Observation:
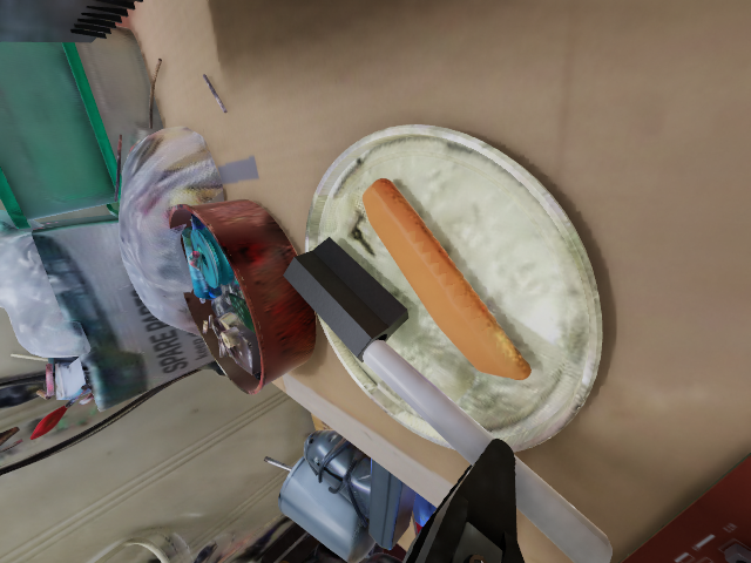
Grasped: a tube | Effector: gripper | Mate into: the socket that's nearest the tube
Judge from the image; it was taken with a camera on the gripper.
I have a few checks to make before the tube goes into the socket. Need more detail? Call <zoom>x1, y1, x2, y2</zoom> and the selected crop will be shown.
<zoom>330, 310, 460, 440</zoom>
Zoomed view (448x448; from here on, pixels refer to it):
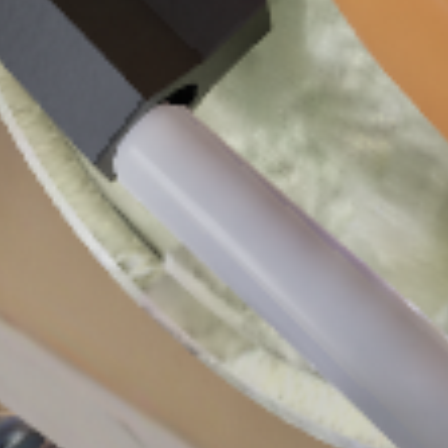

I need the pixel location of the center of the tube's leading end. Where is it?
[142, 135]

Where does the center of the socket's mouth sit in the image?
[159, 122]

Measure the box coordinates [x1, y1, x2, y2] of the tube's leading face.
[108, 98, 174, 173]

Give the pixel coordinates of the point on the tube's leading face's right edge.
[174, 99]

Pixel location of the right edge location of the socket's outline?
[197, 85]

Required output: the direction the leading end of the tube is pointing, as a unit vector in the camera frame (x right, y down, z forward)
[-0.71, -0.55, 0.44]

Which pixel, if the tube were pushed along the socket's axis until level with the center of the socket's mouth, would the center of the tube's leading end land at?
[135, 127]

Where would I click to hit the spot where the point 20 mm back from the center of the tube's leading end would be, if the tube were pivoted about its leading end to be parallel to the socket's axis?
[251, 251]

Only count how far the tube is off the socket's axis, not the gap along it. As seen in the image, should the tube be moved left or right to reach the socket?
Right

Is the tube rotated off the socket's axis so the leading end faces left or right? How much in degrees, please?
4.4° left

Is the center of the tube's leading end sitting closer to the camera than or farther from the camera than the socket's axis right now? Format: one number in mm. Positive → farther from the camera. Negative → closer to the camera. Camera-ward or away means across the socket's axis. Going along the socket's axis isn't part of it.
-6.7

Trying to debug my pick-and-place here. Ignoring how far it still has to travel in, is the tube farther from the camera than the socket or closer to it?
Closer

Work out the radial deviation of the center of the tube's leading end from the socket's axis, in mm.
7.2
